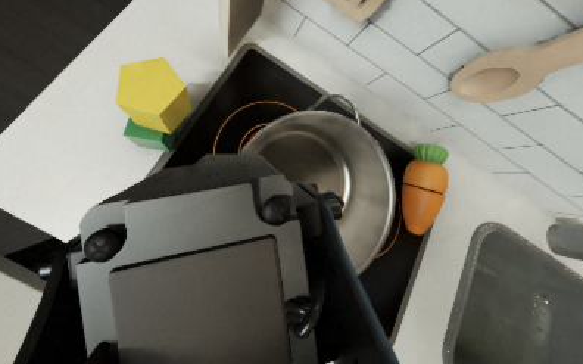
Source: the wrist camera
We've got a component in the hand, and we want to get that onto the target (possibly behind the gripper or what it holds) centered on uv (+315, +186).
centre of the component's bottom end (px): (294, 184)
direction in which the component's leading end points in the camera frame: [-0.20, 0.04, 0.98]
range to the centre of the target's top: 24.0 cm
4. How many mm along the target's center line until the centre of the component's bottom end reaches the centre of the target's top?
Can't tell exactly from this far: about 10 to 35 mm. A closer look would help.
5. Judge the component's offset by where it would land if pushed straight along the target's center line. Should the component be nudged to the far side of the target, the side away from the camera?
Yes
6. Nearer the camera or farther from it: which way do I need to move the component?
Farther from it.
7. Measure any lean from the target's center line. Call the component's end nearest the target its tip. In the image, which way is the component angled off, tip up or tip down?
Tip up
